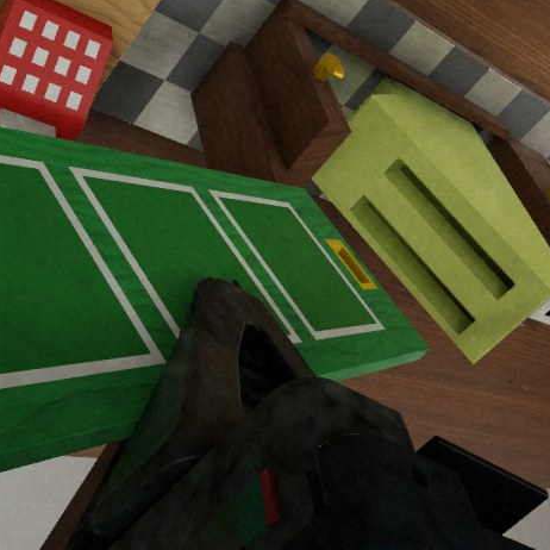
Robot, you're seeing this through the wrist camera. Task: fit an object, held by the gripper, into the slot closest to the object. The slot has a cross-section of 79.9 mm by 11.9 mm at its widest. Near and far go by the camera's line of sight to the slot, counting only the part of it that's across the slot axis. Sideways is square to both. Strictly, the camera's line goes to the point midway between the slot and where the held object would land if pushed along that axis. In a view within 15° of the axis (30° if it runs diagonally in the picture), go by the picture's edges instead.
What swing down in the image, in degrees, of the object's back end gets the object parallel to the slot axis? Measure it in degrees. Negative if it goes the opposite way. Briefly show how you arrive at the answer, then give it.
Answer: Leading end at (358, 270)
50 mm back along its center line: (283, 268)
If it were straight, that would be at (282, 307)
The difference has a component of 34.5 px up in the image
At about 3.45 px/mm, that's 34.5 / 3.45 = 10.0 mm
Its back end leans asin(10.0 / 50) = 12° that way, so its leading end points down in the image
Answer: 12

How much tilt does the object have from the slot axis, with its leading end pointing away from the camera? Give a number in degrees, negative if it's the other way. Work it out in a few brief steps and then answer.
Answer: Leading end at (358, 270)
50 mm back along its center line: (283, 268)
If it were straight, that would be at (282, 307)
The difference has a component of 15.0 px closer to the camera
At about 2.86 px/mm, that's 15.0 / 2.86 = 5.2 mm
Its back end leans asin(5.2 / 50) = 6° that way, so its leading end points farther from the camera
Answer: 6

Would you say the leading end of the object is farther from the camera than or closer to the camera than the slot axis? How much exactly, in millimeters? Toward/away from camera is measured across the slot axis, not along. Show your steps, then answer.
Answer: Leading end at (358, 270), slot at (447, 227)
Gap along the axis ≈ 96.9 mm
Pushed straight in, it lands at (450, 223)
Its miss has a component of 4.6 px closer to the camera
Scale that way ≈ 2.0 px/mm
Offset = 4.6 / 2.0 = 2.3 mm
Answer: closer, 2.3 mm

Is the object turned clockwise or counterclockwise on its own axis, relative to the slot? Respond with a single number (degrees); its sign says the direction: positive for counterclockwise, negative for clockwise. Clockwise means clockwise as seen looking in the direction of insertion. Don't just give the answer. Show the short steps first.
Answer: Across its leading end, its midline runs from (299, 194) to (423, 353)
Matched to the slot, that would run from (300, 193) to (422, 355)
So it's rolled about 1° counterclockwise
Answer: 1

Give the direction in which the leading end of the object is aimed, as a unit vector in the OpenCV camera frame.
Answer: [0.41, 0.13, 0.90]
